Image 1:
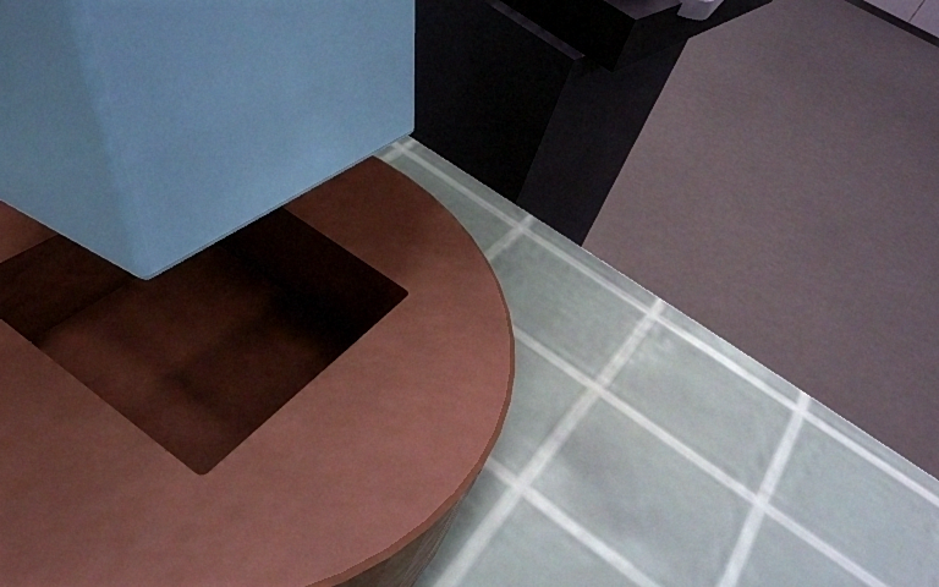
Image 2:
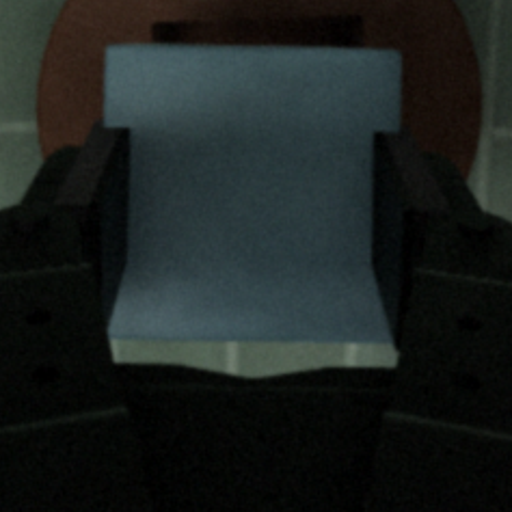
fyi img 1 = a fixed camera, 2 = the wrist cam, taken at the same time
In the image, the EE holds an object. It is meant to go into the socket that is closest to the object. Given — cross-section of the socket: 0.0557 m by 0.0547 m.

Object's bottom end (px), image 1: (181, 143)
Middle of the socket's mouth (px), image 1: (206, 289)
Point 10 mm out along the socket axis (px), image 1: (208, 249)
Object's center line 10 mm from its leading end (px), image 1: (168, 79)
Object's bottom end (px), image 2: (248, 155)
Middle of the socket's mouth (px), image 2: (260, 117)
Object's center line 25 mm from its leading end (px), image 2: (249, 171)
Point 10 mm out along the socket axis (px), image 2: (261, 131)
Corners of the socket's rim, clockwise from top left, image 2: (151, 22), (363, 15), (364, 208), (161, 215)
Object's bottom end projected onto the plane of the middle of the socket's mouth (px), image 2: (246, 108)
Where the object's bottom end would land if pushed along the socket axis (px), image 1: (180, 290)
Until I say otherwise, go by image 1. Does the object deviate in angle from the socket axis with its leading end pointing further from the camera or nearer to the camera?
Nearer
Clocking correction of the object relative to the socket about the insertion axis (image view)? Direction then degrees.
CCW 3 deg
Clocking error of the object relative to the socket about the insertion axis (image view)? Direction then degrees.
CW 3 deg
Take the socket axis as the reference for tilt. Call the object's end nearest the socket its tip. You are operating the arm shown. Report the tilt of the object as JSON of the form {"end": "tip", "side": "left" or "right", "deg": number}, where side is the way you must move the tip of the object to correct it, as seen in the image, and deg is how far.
{"end": "tip", "side": "left", "deg": 10}
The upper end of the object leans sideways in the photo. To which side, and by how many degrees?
Left, 10°
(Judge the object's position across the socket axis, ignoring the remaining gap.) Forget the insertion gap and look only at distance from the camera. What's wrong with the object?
Too close to the camera.
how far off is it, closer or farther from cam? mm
closer, 1 mm
